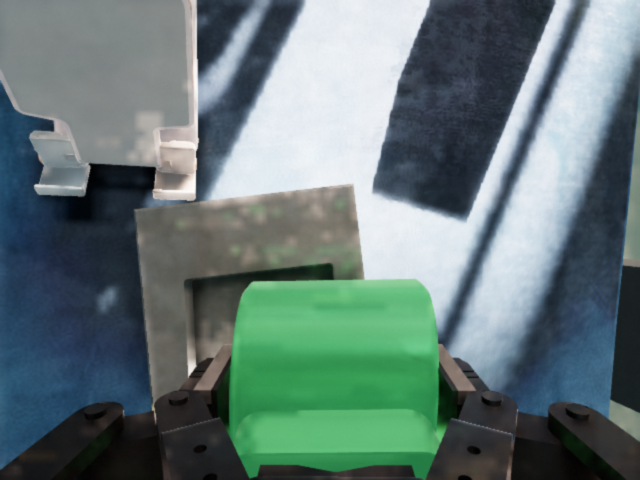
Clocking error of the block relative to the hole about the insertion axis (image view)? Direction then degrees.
CW 5.5 deg

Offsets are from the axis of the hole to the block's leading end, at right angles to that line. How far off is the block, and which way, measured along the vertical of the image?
2 mm toward the bottom

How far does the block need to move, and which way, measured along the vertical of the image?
2 mm toward the top

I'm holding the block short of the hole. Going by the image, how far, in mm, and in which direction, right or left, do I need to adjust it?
30 mm, left

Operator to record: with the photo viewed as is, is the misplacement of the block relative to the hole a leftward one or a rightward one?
Rightward

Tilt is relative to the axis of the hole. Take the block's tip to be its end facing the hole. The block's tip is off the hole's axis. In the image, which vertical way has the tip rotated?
Up

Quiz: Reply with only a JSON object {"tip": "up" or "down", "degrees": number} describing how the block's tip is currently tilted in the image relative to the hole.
{"tip": "up", "degrees": 9.1}

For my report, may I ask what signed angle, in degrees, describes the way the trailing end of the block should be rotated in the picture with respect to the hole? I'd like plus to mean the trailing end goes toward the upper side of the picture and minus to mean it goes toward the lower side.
+9.1°
